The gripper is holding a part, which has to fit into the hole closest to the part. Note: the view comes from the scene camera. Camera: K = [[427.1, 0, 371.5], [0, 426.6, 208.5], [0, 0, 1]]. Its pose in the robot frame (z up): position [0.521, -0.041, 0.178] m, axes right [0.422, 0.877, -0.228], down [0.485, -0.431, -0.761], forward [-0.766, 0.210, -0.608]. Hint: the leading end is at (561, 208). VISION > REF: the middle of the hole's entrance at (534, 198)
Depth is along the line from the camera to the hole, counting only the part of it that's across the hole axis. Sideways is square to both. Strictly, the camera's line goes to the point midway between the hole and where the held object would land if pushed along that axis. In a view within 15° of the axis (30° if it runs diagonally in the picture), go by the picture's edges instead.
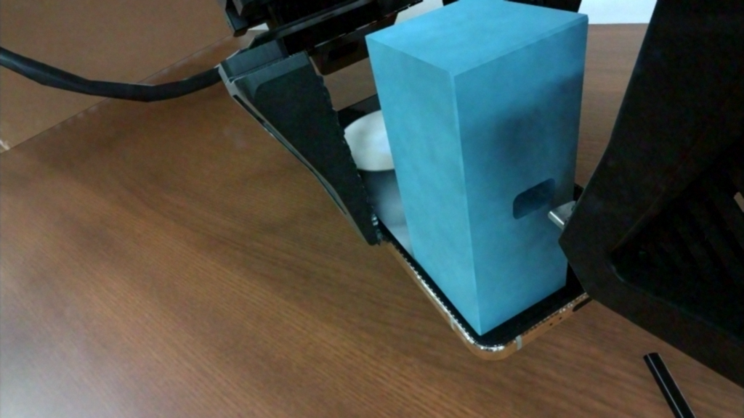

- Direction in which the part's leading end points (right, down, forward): [-0.47, -0.63, 0.62]
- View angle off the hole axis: 55°
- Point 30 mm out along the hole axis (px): (650, 274)
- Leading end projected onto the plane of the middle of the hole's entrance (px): (535, 191)
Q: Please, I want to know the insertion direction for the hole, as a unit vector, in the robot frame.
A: [-1.00, 0.00, 0.00]
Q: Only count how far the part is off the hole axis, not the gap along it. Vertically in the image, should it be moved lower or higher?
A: Lower
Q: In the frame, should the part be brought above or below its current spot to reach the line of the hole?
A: Below
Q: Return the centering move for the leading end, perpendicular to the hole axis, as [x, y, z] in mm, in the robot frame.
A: [0.0, -0.3, -2.0]
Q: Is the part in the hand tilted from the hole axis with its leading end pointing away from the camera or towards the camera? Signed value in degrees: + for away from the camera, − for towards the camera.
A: -10
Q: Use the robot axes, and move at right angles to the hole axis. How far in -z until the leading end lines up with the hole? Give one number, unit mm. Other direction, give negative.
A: 2
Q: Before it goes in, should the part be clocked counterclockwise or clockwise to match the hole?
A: counterclockwise
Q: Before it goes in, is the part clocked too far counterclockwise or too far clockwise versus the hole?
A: clockwise
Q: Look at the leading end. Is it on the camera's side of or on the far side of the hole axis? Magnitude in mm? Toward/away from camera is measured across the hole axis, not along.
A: Camera's side, 1 mm
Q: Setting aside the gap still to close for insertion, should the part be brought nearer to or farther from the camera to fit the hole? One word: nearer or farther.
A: farther
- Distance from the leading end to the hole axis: 2 mm
